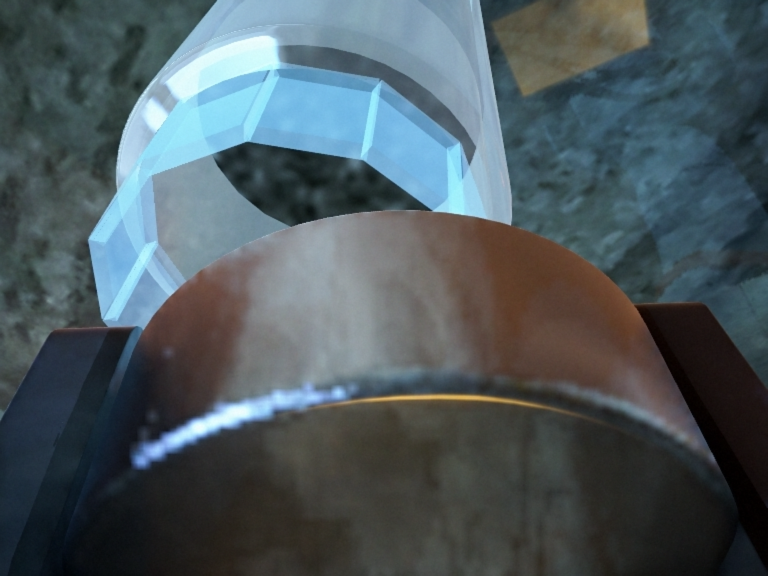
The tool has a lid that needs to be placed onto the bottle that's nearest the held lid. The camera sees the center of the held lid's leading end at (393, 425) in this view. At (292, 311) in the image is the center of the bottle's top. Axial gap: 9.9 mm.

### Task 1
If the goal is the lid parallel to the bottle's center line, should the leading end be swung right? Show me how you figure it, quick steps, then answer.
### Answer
Leading end at (393, 425)
10 mm back along its center line: (400, 535)
If it were straight, that would be at (386, 536)
The difference has a component of 12.7 px right
At about 13.91 px/mm, that's 12.7 / 13.91 = 0.9 mm
Its tail end leans asin(0.9 / 10) = 5° that way, so its leading end points left
Answer: yes

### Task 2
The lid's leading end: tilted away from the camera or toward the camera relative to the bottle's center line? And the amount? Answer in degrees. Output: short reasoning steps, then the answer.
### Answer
If it were straight, the lid would be seen about 52° from end-on
It's seen about 51° from end-on
Its tail end leans 52 - 51 = 1° toward the camera, so its leading end points away from the camera
Answer: away, 1°

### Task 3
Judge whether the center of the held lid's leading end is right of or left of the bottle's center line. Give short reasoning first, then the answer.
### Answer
Leading end at (393, 425), bottle at (292, 311)
Gap along the axis ≈ 9.9 mm
Pushed straight on, it lands at (398, 341)
Its miss has a component of 109.3 px right
Scale that way ≈ 10.73 px/mm
Offset = 109.3 / 10.73 = 10.2 mm
Answer: right

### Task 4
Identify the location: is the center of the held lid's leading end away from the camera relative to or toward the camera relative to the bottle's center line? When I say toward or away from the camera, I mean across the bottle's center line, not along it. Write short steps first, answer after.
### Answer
Leading end at (393, 425), bottle at (292, 311)
Gap along the axis ≈ 9.9 mm
Pushed straight on, it lands at (398, 341)
Its miss has a component of 15.2 px away from the camera
Scale that way ≈ 7.77 px/mm
Offset = 15.2 / 7.77 = 2.0 mm
Answer: away

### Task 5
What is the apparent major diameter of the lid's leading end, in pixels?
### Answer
528 px

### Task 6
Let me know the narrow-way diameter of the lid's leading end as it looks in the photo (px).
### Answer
352 px

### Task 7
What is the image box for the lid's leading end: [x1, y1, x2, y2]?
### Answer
[127, 204, 655, 559]

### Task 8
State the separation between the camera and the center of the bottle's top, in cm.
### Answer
6.2 cm

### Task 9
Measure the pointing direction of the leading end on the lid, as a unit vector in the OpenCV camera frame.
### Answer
[-0.04, -0.63, 0.78]
